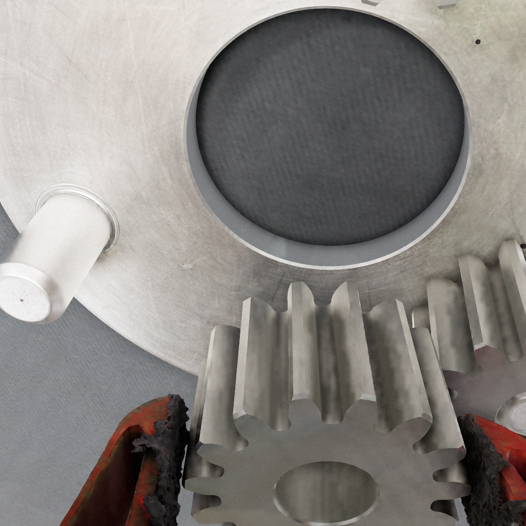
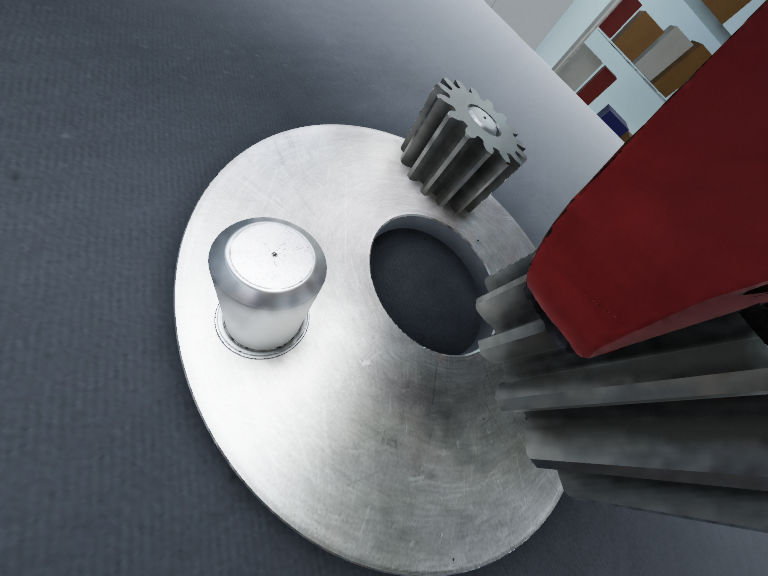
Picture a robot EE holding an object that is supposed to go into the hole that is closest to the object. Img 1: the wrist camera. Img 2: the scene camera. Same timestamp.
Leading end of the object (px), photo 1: (318, 373)
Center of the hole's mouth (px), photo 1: (322, 156)
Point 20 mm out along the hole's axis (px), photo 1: (312, 215)
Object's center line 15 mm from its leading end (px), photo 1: (322, 440)
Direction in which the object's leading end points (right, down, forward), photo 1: [0.03, -0.56, 0.83]
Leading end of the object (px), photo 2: (546, 364)
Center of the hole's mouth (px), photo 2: (440, 277)
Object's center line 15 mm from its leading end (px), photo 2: (642, 345)
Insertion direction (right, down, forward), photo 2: [-0.43, 0.41, 0.80]
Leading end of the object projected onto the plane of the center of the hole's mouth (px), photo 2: (465, 377)
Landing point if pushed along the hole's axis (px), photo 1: (327, 291)

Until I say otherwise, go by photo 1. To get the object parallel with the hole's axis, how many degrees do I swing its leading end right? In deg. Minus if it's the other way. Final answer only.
6.8

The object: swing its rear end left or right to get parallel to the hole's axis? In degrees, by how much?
Left, 6.8 degrees

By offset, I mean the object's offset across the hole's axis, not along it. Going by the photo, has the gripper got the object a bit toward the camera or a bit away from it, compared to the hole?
A bit away from the camera, 31 mm.

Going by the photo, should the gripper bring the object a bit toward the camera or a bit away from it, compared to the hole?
A bit toward the camera, 31 mm.

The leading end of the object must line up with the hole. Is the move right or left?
Left

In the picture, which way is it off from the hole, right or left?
right

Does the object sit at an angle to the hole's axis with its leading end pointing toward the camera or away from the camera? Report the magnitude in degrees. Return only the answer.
Away, 3.3 degrees

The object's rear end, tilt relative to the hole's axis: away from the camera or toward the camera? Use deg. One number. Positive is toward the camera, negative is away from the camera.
3.3

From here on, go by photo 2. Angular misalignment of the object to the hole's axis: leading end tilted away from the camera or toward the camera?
Toward
